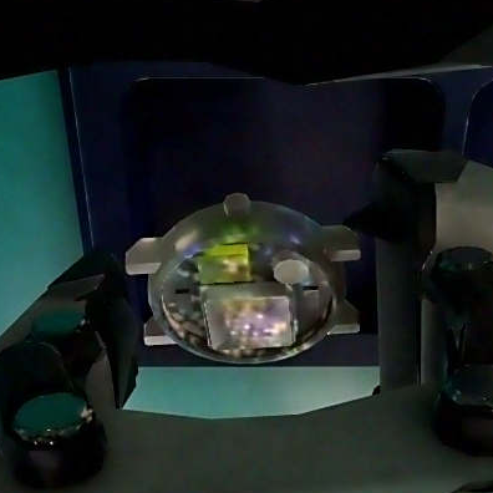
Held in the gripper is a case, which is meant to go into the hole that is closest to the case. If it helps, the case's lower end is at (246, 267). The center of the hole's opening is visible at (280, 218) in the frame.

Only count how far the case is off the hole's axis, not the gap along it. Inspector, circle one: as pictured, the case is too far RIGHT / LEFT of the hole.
Left

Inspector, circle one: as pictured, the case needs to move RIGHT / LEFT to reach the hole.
Right

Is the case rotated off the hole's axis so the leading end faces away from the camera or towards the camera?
Towards

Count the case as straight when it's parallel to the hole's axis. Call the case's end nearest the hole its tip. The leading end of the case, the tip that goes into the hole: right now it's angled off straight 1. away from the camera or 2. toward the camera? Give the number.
2
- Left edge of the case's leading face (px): (153, 269)
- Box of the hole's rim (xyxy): [118, 78, 448, 332]
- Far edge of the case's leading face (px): (249, 328)
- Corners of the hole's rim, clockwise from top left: (118, 78), (448, 78), (411, 332), (143, 332)
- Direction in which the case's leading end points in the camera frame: [-0.01, -0.72, 0.69]
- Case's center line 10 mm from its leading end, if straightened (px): (246, 299)
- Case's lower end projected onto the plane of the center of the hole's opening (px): (247, 218)
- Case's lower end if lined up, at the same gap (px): (282, 267)
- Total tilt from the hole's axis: 8°
